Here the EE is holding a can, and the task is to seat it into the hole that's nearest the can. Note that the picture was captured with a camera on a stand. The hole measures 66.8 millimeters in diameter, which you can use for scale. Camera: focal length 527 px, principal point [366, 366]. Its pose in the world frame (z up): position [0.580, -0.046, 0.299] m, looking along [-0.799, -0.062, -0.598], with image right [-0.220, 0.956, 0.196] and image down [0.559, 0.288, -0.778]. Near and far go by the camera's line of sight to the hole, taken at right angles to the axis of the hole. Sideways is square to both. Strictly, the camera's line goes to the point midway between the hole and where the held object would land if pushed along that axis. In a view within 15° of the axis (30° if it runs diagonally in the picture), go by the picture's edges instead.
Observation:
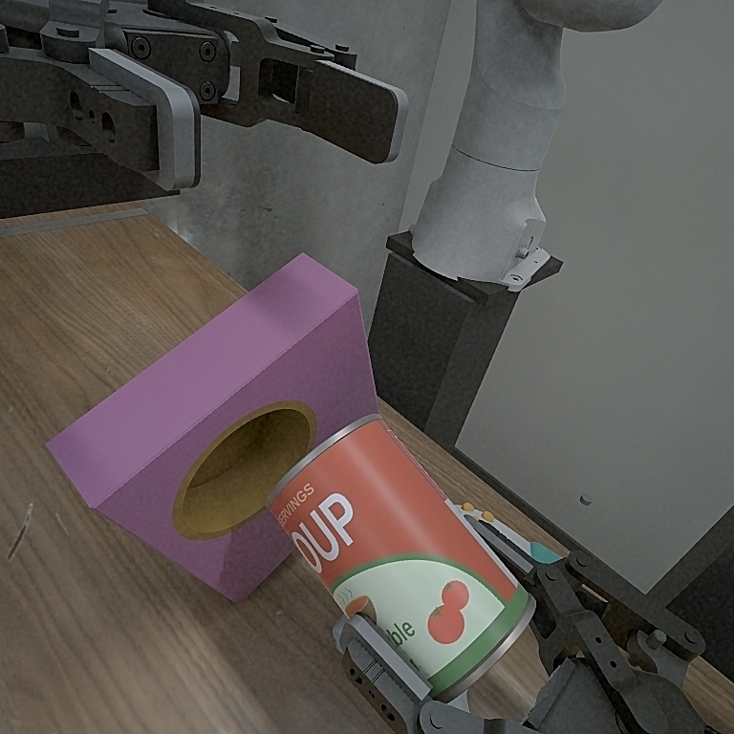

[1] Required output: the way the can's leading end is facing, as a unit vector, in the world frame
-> [-0.49, -0.83, 0.28]
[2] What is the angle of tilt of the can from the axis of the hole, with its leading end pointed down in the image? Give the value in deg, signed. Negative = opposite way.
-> -8.3
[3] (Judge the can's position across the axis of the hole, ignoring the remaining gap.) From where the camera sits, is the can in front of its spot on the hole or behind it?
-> behind
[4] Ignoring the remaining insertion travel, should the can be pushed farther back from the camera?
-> No.
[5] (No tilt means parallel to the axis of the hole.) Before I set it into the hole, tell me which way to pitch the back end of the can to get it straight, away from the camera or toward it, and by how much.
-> Toward the camera by 13.8°
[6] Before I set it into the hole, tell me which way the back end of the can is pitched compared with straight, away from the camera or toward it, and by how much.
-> Away from the camera by 13.8°
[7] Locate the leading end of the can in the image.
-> [324, 460]
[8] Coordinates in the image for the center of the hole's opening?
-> [251, 471]
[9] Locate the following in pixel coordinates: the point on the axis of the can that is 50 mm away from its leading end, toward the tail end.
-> [394, 549]
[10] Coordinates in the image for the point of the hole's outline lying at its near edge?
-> [218, 445]
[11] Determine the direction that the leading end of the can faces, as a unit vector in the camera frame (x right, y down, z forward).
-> [-0.63, -0.73, 0.28]
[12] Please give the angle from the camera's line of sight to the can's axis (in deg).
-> 78.7 degrees
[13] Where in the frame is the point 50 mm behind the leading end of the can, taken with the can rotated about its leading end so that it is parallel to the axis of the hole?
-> [404, 534]
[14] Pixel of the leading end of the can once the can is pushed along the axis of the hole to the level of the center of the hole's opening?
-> [304, 441]
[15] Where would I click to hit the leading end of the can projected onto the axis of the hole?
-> [272, 493]
